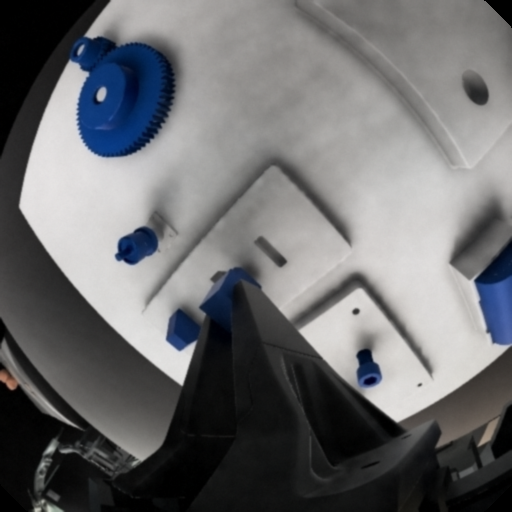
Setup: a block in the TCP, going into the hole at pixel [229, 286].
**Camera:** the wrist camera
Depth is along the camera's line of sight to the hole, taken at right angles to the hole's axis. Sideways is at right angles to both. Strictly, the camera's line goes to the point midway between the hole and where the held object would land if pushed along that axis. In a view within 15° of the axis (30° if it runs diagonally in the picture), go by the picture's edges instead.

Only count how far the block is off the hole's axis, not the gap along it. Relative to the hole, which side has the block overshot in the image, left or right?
Right

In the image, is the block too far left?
No

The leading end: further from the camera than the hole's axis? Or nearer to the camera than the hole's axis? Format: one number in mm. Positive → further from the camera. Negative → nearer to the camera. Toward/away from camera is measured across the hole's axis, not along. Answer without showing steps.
-8.8

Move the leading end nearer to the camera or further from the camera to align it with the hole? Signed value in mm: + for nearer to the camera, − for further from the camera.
-8.8
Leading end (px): [245, 282]
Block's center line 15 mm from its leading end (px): [237, 301]
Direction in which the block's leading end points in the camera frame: [0.17, -0.41, 0.90]

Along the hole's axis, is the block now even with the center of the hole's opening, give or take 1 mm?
No
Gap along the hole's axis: 4.7 mm
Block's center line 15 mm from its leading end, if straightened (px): [236, 300]
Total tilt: 2°
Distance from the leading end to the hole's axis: 10.3 mm
